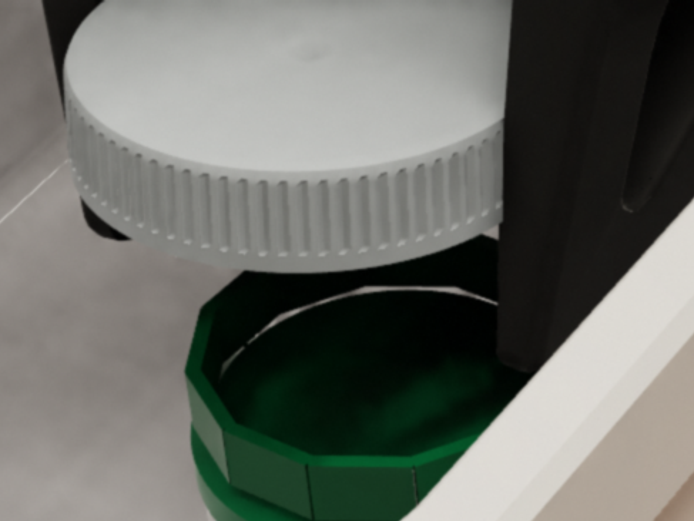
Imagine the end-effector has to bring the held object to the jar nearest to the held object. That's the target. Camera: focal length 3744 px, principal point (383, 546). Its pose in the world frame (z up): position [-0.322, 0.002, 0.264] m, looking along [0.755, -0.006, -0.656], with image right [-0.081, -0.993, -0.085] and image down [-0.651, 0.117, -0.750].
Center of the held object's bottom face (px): (312, 145)
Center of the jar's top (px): (383, 340)
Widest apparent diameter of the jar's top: 398 px
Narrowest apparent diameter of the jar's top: 243 px
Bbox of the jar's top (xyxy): [186, 223, 580, 467]
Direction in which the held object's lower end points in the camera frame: [0.03, 0.81, 0.58]
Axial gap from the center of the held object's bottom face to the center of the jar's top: 21.4 mm
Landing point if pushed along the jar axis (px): (336, 344)

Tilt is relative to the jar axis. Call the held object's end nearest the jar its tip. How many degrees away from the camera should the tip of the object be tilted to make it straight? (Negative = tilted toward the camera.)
5°

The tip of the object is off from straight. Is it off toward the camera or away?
toward

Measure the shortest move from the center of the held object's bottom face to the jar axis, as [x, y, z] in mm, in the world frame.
[-0.3, -4.2, 0.0]

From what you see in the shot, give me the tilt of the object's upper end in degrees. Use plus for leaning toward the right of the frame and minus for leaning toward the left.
4°

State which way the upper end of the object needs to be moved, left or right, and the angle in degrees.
Left, 4 degrees

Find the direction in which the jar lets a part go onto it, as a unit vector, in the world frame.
[0.00, 0.00, -1.00]

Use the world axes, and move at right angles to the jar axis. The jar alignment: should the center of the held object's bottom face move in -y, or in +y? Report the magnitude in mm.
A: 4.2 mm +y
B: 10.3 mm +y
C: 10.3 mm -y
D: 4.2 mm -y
D

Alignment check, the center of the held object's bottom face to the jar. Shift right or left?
Right

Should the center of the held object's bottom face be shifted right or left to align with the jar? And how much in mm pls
Right, 4.2 mm
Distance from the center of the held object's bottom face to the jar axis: 4.2 mm
